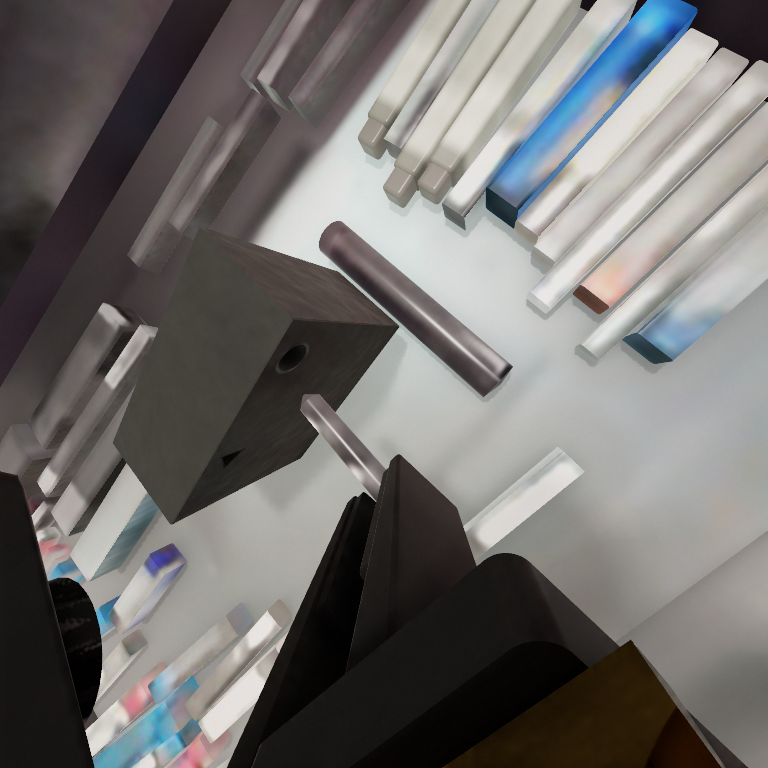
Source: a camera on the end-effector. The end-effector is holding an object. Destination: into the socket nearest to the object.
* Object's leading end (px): (303, 395)
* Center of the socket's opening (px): (292, 358)
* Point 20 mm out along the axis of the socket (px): (332, 399)
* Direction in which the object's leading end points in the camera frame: [-0.67, -0.70, 0.24]
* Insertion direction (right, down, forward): [-0.70, -0.68, 0.23]
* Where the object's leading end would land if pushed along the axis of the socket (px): (281, 371)
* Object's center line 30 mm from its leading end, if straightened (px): (367, 462)
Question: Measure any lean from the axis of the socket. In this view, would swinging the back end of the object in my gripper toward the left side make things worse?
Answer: Yes
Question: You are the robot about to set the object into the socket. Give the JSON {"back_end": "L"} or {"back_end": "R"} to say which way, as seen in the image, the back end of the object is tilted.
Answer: {"back_end": "L"}
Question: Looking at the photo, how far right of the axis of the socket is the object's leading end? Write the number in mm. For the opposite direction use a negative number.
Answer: -5.8
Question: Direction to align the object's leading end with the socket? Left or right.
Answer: Right
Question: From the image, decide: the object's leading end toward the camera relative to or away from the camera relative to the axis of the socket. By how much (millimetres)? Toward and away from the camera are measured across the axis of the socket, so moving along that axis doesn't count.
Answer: Away, 1.9 mm
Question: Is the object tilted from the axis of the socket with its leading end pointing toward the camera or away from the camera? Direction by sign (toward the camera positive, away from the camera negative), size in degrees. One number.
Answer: 0
